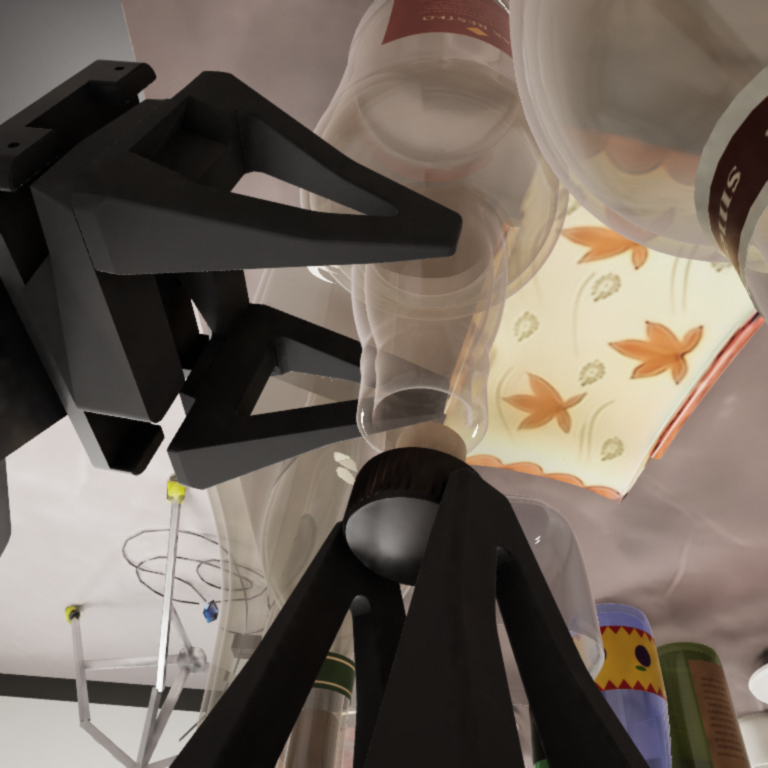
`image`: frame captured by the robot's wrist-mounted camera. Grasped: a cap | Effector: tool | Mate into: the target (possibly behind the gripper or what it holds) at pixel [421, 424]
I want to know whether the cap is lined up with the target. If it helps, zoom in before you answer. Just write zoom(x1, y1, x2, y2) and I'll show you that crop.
zoom(290, 270, 580, 560)
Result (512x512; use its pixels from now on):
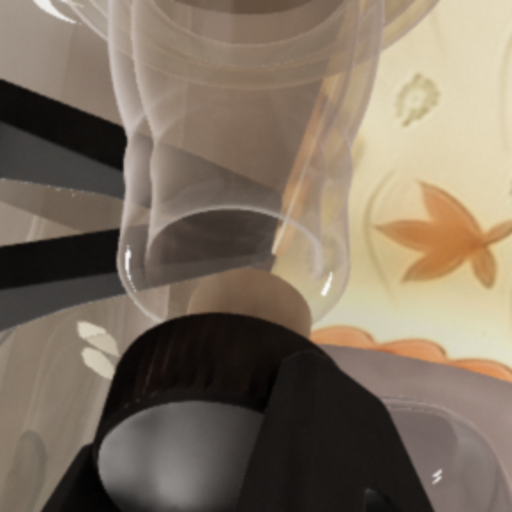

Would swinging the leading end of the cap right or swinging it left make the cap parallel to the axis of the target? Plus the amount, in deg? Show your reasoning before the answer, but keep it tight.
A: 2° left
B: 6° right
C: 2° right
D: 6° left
Leading end at [251, 310]
20 mm back along its center line: [227, 432]
If it were straight, that would be at [246, 446]
The difference has a component of 19.5 px left
At about 8.91 px/mm, that's 19.5 / 8.91 = 2.2 mm
Its rear end leans asin(2.2 / 20) = 6° that way, so its leading end points right
So: D

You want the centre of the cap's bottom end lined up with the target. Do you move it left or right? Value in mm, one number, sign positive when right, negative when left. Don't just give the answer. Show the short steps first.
Leading end at [251, 310], target at [232, 273]
Gap along the axis ≈ 6.2 mm
Pushed straight in, it lands at [252, 273]
Its miss has a component of 19.6 px right
Scale that way ≈ 7.8 px/mm
Offset = 19.6 / 7.8 = 2.5 mm
So: -2.5

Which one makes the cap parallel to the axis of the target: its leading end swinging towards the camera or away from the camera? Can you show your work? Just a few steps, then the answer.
If it were straight, the cap would be seen about 50° from end-on
It's seen about 44° from end-on
Its rear end leans 50 - 44 = 6° towards the camera, so its leading end points away from the camera
So: Towards

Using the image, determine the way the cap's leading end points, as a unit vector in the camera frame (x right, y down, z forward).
[0.19, -0.61, 0.77]

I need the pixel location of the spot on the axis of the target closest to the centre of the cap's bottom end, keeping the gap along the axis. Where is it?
[231, 310]
